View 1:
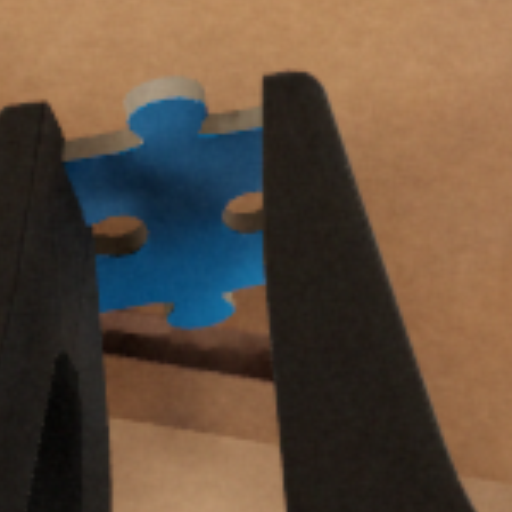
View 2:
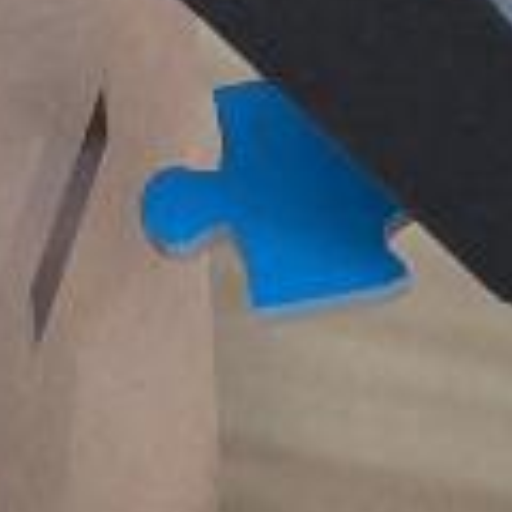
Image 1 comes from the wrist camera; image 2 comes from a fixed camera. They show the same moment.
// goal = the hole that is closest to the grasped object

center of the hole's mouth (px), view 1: (186,344)
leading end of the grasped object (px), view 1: (201,317)
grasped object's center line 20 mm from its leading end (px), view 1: (177,175)
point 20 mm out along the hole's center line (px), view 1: (243,190)
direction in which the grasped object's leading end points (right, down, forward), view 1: [0.10, 0.61, 0.79]
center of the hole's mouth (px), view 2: (71,209)
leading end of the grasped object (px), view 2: (141,220)
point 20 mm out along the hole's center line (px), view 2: (443,242)
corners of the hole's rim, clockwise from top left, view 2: (103,82), (108,138), (37,349), (30,290)
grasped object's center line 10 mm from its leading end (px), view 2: (325,186)
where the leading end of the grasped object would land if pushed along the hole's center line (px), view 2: (70,214)
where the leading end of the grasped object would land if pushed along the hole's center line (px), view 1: (190,345)

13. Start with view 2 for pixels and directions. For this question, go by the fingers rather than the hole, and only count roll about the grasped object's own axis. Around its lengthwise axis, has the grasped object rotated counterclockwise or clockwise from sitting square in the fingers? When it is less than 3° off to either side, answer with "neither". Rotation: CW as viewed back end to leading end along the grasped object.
counterclockwise

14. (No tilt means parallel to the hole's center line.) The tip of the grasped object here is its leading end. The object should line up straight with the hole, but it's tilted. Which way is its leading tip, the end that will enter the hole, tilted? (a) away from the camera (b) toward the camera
b

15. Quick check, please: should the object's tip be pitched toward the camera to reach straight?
No

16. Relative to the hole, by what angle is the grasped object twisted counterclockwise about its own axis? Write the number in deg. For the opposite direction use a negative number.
12.5

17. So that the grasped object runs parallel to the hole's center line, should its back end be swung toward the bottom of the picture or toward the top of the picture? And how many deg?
down, 15.5°

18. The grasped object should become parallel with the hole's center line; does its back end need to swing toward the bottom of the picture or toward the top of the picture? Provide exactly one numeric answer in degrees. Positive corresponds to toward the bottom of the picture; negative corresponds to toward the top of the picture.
15.5
